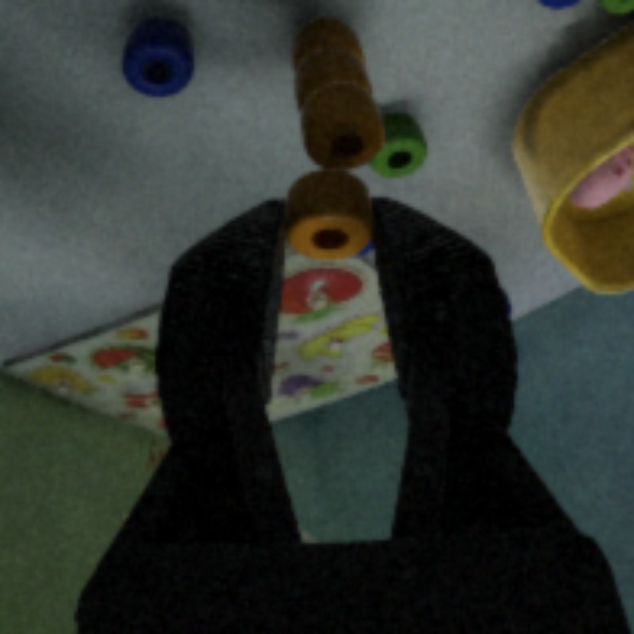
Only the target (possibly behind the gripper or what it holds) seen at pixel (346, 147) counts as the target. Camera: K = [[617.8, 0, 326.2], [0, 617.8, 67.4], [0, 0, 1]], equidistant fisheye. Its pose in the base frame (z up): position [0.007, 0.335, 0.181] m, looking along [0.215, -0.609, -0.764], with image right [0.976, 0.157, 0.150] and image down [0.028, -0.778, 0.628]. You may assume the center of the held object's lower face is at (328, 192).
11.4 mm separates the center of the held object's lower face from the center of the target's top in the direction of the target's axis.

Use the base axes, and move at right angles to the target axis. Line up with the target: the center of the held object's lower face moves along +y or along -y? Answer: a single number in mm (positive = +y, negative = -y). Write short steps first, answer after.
Move right ≈ 9.3 mm, along [0.95, 0.31, 0.00]
Move to the far side ≈ -7.5 mm, along [0.31, -0.95, 0.00]
y: 9.3 × 0.31 + -7.5 × -0.95 = 10.0 mm
Answer: 10.0

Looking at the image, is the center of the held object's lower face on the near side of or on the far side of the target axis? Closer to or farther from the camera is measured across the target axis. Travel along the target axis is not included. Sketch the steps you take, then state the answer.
Leading end at (328, 192), target at (346, 147)
Gap along the axis ≈ 11.4 mm
Pushed straight on, it lands at (322, 167)
Its miss has a component of 14.7 px to the far side
Scale that way ≈ 1.95 px/mm
Offset = 14.7 / 1.95 = 7.5 mm
Answer: far side

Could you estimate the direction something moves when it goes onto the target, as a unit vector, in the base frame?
[0.00, 0.00, -1.00]

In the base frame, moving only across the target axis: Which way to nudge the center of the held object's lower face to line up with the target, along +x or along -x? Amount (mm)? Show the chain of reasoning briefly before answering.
Move right ≈ 9.3 mm, along [0.95, 0.31, 0.00]
Move to the far side ≈ -7.5 mm, along [0.31, -0.95, 0.00]
x: 9.3 × 0.95 + -7.5 × 0.31 = 6.5 mm
Answer: 6.5 mm +x

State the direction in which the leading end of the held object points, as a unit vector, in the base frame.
[0.12, 0.02, -0.99]

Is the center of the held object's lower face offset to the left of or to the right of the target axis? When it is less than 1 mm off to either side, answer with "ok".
left

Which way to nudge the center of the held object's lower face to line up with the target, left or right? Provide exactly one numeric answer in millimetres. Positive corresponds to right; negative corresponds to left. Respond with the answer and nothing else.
9.3

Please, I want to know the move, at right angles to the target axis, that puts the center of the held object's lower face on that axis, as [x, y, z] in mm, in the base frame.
[6.5, 10.0, 0.0]
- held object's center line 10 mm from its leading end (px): (328, 216)
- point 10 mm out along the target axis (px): (351, 169)
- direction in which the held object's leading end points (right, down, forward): [-0.03, -0.63, 0.77]
